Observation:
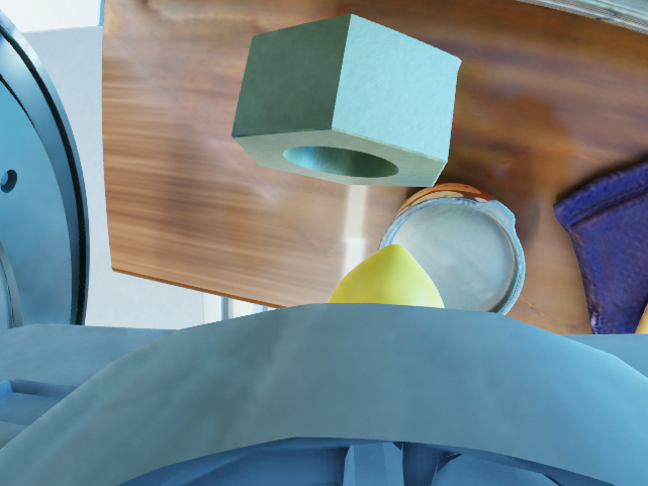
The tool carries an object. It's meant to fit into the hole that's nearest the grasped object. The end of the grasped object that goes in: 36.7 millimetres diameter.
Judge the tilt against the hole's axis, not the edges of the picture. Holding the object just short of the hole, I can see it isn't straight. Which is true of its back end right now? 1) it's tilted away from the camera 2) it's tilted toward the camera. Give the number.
2

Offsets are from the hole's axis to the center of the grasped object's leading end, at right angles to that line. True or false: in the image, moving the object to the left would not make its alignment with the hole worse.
True
